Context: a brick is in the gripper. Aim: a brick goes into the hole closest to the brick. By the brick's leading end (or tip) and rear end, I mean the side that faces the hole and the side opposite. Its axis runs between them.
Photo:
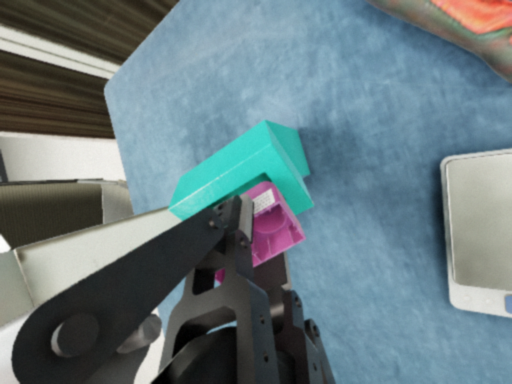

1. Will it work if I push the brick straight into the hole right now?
No. Swing the brick's rear end 9.9° further from the camera, pivoting on its leading end. Shift the brick 2.6 mm to the left and 3.5 mm further from the camera. Then slide it straight in.

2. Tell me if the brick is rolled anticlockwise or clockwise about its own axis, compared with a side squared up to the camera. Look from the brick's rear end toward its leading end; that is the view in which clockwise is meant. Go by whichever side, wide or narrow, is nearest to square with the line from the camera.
anticlockwise
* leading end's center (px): (245, 212)
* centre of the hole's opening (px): (241, 206)
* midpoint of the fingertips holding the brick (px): (253, 231)
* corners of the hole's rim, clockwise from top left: (196, 212), (264, 171), (287, 200), (223, 235)
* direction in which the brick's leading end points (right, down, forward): [-0.08, -0.45, 0.89]
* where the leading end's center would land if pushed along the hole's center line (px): (244, 203)
